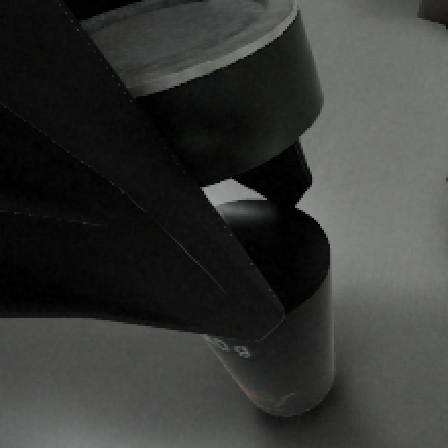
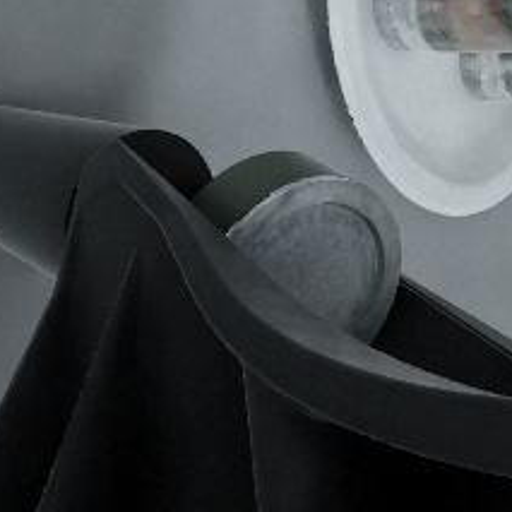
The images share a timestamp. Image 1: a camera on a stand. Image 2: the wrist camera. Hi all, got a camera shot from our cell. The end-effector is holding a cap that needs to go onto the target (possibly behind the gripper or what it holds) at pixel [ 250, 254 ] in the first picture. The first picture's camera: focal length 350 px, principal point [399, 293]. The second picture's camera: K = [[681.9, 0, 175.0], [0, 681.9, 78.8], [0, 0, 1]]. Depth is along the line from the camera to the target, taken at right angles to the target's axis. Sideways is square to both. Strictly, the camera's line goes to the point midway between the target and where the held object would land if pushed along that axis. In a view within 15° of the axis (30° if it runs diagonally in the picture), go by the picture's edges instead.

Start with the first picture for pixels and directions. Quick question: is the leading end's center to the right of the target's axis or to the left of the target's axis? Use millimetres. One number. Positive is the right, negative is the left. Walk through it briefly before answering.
Leading end at [205, 120], target at [250, 254]
Gap along the axis ≈ 36.3 mm
Pushed straight on, it lands at [251, 254]
Its miss has a component of 1.4 px to the right
Scale that way ≈ 4.2 px/mm
Offset = 1.4 / 4.2 = 0.3 mm
So: 0.3
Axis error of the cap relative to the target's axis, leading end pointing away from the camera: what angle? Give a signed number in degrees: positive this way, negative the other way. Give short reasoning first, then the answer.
If it were straight, the cap would be seen about 58° from end-on
It's seen about 69° from end-on
Its back end leans 69 - 58 = 11° further from the camera, so its leading end points nearer to the camera
So: -11
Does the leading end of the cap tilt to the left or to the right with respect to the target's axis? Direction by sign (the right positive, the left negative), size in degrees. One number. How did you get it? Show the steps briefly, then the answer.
Leading end at [205, 120]
10 mm back along its center line: [166, 52]
If it were straight, that would be at [183, 54]
The difference has a component of 15.2 px to the left
At about 7.7 px/mm, that's 15.2 / 7.7 = 2.0 mm
Its back end leans asin(2.0 / 10) = 12° that way, so its leading end points to the right
So: 12
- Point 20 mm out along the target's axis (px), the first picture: [229, 194]
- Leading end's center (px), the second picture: [262, 258]
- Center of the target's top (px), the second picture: [147, 220]
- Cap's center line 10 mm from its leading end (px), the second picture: [296, 287]
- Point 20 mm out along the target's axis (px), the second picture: [204, 240]
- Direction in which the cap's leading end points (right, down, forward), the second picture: [-0.44, -0.24, 0.86]
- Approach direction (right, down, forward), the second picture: [-0.59, -0.03, 0.80]
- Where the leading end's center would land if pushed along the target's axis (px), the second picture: [147, 218]
